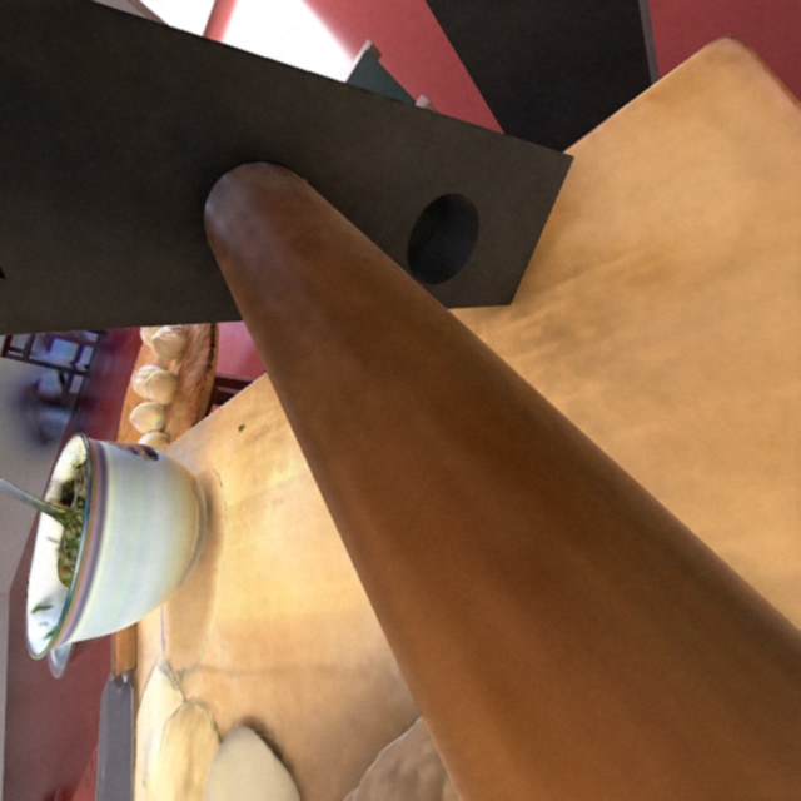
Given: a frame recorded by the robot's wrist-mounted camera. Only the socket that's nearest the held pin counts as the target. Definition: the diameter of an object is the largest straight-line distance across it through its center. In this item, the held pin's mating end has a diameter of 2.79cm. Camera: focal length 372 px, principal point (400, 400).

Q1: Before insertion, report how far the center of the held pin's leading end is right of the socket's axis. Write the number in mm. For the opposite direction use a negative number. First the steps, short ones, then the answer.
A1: Leading end at (266, 226), socket at (269, 229)
Gap along the axis ≈ 3.3 mm
Pushed straight in, it lands at (262, 221)
Its miss has a component of 5.0 px left
Scale that way ≈ 4.0 px/mm
Offset = 5.0 / 4.0 = 1.2 mm
Answer: -1.2
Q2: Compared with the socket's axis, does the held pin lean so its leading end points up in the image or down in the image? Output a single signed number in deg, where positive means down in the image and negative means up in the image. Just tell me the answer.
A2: -3
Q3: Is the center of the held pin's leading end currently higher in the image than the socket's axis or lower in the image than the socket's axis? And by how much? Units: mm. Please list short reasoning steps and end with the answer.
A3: Leading end at (266, 226), socket at (269, 229)
Gap along the axis ≈ 3.3 mm
Pushed straight in, it lands at (262, 221)
Its miss has a component of 9.1 px up in the image
Scale that way ≈ 4.27 px/mm
Offset = 9.1 / 4.27 = 2.1 mm
Answer: 2.1 mm higher
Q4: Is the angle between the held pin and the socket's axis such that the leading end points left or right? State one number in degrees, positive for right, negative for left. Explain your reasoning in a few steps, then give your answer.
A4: Leading end at (266, 226)
50 mm back along its center line: (350, 341)
If it were straight, that would be at (364, 325)
The difference has a component of 15.5 px left
At about 5.77 px/mm, that's 15.5 / 5.77 = 2.7 mm
Its tail end leans asin(2.7 / 50) = 3° that way, so its leading end points right
Answer: 3
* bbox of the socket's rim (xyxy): [203, 160, 324, 286]
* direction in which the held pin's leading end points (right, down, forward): [-0.49, -0.65, 0.58]
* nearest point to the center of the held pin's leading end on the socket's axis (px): (273, 234)
